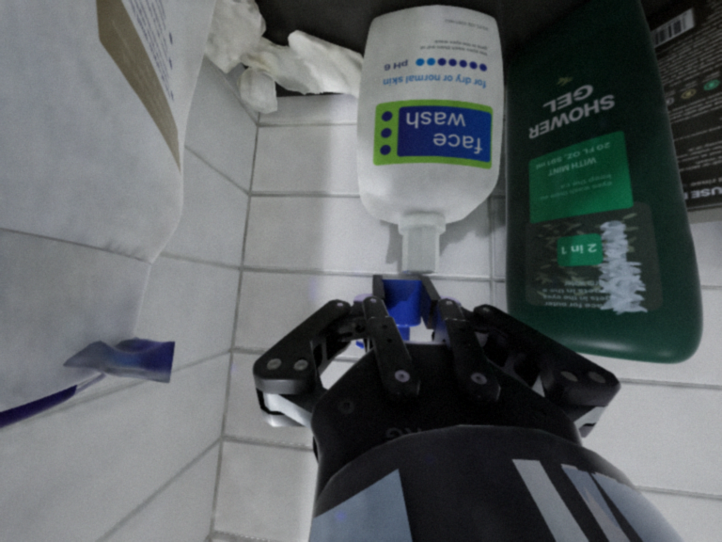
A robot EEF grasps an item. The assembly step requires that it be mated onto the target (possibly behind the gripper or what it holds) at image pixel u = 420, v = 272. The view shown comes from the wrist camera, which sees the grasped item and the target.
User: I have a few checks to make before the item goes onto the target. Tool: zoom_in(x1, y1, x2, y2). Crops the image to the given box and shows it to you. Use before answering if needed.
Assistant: zoom_in(310, 220, 450, 360)
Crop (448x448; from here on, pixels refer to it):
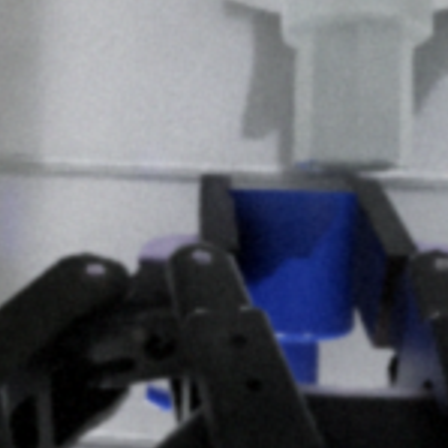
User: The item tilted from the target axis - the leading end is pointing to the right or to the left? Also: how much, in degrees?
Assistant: 0.5 degrees left
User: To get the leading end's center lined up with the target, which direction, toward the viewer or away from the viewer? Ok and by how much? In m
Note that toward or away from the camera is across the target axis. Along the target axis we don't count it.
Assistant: Hard to tell from this view: somewhere between 0.0220 m toward and 0.0010 m toward. I'd look again from closer, or from another side.
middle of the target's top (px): [351, 166]
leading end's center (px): [290, 190]
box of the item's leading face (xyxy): [223, 188, 358, 192]
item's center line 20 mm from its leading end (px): [288, 279]
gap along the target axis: 0.0054 m
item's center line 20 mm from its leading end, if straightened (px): [287, 279]
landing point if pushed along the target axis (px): [290, 166]
